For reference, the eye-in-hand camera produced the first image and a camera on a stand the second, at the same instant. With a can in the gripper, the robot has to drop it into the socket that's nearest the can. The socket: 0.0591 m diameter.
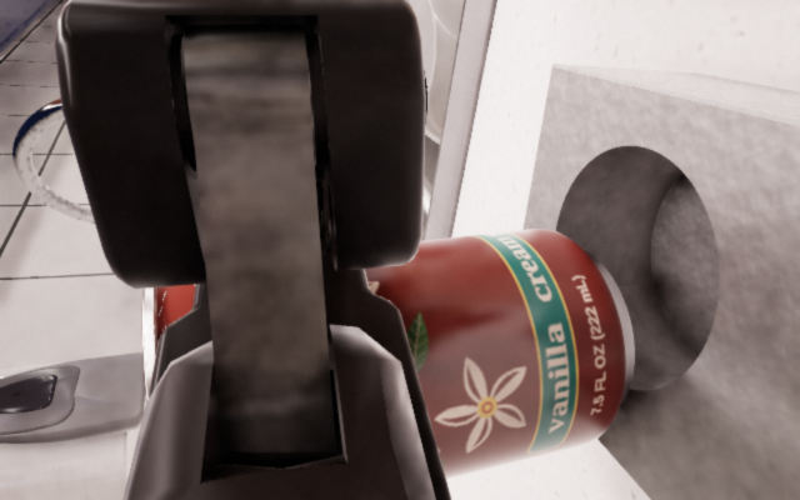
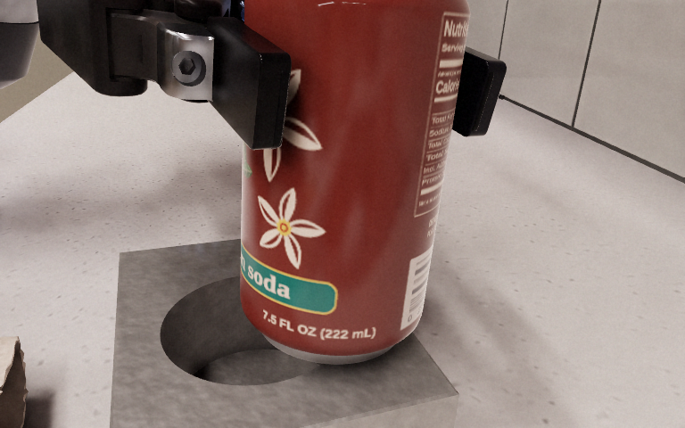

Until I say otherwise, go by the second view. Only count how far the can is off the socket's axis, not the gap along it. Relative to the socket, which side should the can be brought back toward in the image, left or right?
Left

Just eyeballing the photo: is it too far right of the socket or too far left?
It's too far right.

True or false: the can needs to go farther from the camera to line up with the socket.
True

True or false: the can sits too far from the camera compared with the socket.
False

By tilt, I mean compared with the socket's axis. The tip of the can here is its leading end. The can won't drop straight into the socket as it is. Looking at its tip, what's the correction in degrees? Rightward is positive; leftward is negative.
+2.7°

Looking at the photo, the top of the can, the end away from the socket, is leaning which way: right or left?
right

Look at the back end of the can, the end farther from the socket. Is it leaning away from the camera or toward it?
Away

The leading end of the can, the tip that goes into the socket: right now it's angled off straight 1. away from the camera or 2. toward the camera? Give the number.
2

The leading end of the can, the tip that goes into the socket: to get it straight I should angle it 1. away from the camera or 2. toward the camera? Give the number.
1
